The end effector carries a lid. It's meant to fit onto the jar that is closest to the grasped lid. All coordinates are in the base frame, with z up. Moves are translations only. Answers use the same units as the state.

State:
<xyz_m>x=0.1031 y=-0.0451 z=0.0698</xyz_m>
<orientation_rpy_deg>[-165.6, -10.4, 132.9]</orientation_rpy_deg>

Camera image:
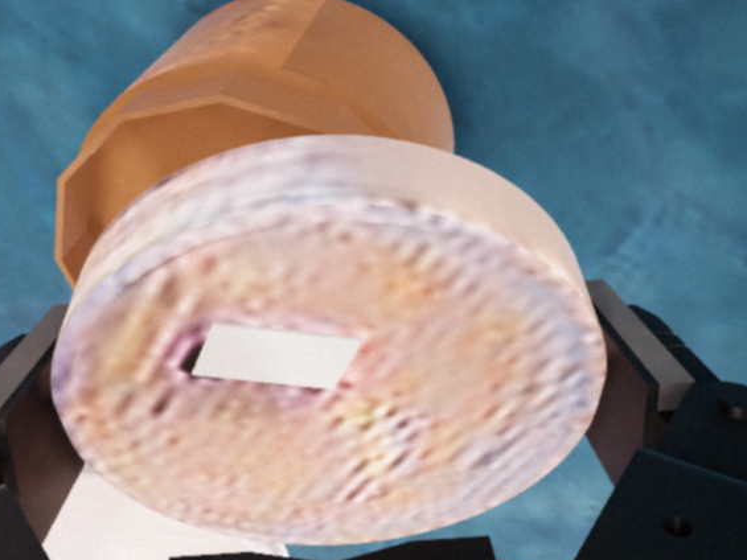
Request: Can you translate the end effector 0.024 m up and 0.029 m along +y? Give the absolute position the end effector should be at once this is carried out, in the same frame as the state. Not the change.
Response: x=0.1031 y=-0.0161 z=0.0938
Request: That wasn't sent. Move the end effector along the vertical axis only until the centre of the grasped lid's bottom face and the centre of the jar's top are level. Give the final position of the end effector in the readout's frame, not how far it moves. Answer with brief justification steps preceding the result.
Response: Now at x=0.1031 y=-0.0451 z=0.0698
Move by x=0.0000 y=0.0000 z=-0.0189
x: 0.1031 + 0.0000 = 0.1031
y: -0.0451 + 0.0000 = -0.0451
z: 0.0698 - 0.0189 = 0.0509
=> x=0.1031 y=-0.0451 z=0.0509
